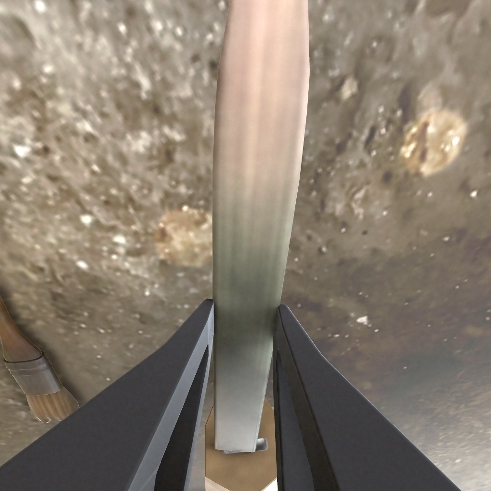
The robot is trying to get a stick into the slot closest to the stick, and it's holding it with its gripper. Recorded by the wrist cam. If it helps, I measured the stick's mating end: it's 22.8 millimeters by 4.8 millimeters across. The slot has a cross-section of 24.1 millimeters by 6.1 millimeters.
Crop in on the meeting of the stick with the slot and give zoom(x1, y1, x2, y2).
zoom(180, 321, 350, 491)
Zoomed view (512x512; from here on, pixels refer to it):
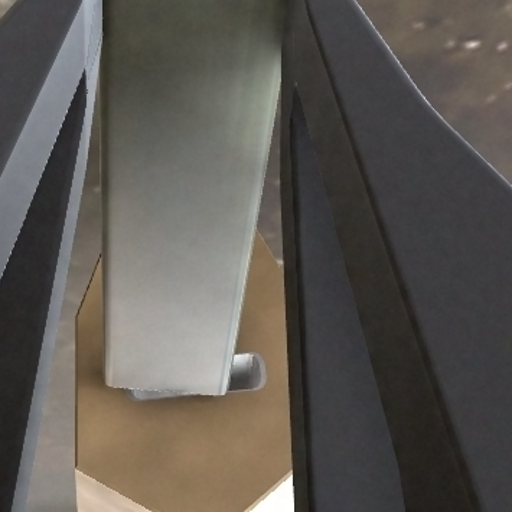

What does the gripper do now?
Swing the stick's rear end 4° away from the camera, pivoting on its leading end. Turn it 9° counterclockwise, as seen from its rear end. Shift the stick 5.4 mm right and 1.9 mm away from the camera. Then guide it straight in.
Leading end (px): [166, 381]
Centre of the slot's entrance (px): [195, 375]
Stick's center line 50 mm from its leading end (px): [176, 240]
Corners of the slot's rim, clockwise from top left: [129, 364], [257, 352], [262, 387], [131, 399]
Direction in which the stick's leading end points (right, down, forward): [-0.05, 0.80, 0.60]
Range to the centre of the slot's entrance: 20.9 cm
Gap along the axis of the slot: 1.3 mm
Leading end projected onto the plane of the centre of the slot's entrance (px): [165, 384]
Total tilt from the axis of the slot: 4°
